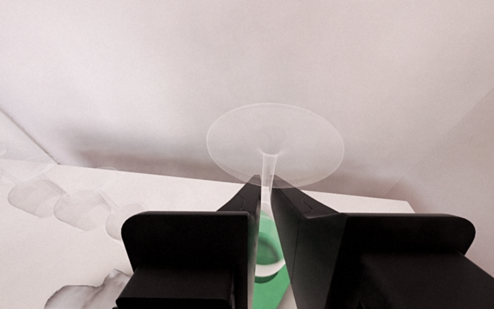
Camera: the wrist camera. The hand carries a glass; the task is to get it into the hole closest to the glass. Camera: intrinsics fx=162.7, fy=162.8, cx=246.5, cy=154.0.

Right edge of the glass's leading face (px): (288, 249)
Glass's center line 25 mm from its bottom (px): (261, 233)
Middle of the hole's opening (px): (258, 254)
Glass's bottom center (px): (259, 243)
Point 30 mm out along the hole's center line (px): (260, 246)
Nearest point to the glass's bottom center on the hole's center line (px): (261, 233)
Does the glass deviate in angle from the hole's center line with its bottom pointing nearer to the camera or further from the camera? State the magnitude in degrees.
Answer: 1.0° further
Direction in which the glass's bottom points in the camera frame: [0.01, 0.73, 0.68]
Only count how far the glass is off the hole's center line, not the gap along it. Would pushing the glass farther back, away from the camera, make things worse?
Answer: No
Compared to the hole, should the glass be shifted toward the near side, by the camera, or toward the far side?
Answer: Toward the far side, 9.6 mm.
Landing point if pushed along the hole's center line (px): (257, 263)
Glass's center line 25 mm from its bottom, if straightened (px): (261, 232)
